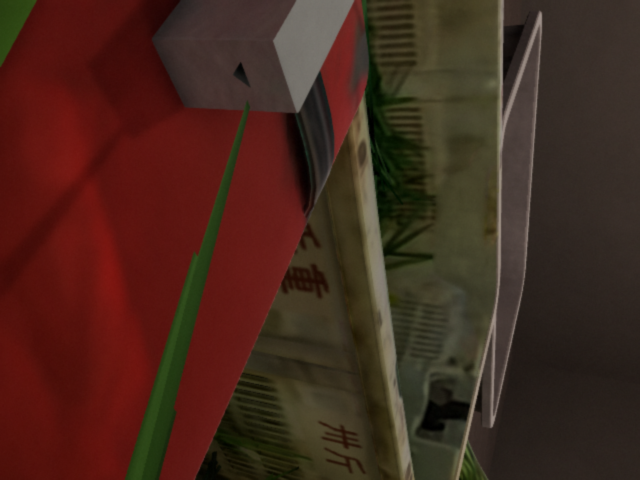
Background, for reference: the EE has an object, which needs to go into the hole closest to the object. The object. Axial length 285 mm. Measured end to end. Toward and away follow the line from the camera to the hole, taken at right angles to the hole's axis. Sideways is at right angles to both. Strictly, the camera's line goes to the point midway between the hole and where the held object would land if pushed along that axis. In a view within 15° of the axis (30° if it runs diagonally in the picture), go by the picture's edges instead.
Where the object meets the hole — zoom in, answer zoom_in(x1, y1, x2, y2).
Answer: zoom_in(130, 10, 340, 220)
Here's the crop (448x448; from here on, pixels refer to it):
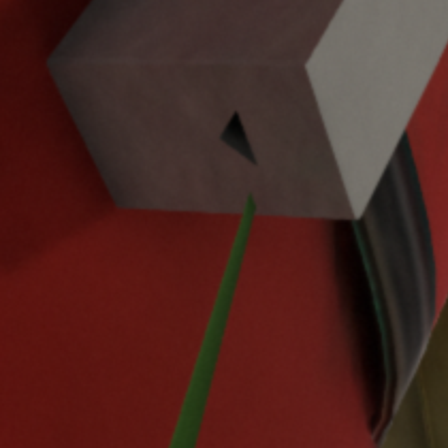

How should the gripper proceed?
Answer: Tilt the object's tail end 9° left and 8° to the far side, pivoting on its leading end. Move the object 4.2 mm left and 1.9 mm to the near side. Then guide it straight in.

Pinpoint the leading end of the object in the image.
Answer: (251,199)

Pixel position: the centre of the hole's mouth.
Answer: (233,138)

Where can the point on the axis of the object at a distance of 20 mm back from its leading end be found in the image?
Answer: (206,351)

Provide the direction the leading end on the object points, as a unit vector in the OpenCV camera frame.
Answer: [0.12, -0.78, 0.61]

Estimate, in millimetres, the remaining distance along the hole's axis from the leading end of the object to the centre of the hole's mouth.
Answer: 3.5 mm

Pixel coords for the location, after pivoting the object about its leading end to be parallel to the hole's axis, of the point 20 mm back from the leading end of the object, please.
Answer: (164,352)

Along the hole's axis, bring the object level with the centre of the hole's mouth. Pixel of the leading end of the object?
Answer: (264,174)
